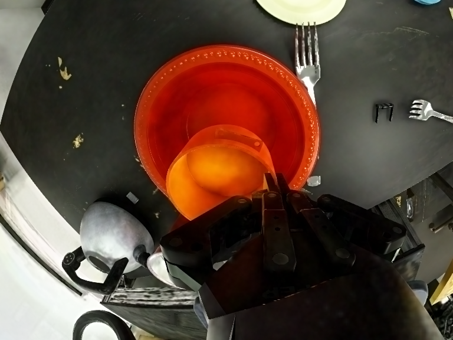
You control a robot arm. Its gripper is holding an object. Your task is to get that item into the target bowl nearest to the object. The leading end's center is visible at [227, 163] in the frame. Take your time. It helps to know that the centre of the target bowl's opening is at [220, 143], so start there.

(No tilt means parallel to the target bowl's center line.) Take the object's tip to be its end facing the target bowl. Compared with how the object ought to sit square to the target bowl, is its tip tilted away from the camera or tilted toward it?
Toward it

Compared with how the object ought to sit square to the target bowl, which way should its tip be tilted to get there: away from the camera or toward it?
Away from the camera

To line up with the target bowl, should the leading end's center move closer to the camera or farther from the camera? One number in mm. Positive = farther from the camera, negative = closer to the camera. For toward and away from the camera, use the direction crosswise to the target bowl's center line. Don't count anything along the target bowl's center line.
-15.0

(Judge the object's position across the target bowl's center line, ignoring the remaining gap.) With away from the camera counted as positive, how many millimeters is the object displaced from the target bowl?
15.0 mm

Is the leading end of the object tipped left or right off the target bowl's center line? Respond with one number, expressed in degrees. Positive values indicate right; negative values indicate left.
-2

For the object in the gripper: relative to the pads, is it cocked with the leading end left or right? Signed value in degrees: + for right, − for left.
4

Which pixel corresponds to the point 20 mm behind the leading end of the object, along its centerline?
[224, 177]

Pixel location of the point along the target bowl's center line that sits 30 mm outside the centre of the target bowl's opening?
[214, 158]

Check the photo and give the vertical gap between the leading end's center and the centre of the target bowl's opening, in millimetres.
5.4

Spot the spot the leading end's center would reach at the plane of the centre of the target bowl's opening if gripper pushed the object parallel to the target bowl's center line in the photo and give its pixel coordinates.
[228, 160]

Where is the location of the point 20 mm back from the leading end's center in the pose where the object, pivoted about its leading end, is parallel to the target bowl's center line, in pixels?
[224, 175]
